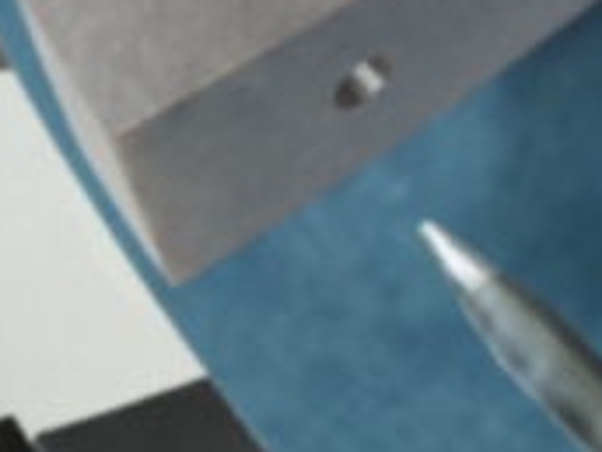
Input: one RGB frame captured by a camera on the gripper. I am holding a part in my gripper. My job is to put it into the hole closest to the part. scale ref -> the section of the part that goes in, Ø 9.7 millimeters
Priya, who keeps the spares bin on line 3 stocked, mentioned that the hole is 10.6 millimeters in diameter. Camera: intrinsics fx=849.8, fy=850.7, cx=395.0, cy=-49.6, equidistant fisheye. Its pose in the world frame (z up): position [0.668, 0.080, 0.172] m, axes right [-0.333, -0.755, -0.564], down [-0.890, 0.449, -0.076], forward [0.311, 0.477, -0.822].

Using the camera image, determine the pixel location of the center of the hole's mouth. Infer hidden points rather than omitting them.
[362, 83]
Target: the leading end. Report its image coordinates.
[424, 227]
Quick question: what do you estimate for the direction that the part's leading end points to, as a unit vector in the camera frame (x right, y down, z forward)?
[-0.61, -0.54, 0.57]
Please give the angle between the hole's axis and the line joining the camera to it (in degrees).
65
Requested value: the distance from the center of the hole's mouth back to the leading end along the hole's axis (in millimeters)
21.1
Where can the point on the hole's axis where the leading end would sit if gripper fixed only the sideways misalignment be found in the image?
[460, 185]
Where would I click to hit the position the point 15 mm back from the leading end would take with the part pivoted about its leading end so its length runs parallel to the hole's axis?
[498, 305]
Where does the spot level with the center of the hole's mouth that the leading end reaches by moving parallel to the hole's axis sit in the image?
[331, 124]
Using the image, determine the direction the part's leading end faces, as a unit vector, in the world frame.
[0.87, 0.49, -0.08]
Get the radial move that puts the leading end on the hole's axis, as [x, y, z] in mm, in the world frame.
[3.7, -7.3, -0.7]
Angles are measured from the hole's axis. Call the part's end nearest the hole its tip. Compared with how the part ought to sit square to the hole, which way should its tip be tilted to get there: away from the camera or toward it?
Toward it
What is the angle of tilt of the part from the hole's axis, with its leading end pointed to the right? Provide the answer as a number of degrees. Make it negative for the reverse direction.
0
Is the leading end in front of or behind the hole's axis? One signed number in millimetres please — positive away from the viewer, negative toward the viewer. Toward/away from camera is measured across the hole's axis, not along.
+3.4
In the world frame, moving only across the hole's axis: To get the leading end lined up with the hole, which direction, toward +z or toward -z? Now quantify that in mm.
0.7 mm -z
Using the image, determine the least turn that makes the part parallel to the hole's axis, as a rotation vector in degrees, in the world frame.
[2, -4, -3]
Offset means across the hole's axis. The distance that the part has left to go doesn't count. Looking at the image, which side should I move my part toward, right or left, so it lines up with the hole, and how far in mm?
Right, 7.4 mm
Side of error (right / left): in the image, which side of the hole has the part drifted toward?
Left
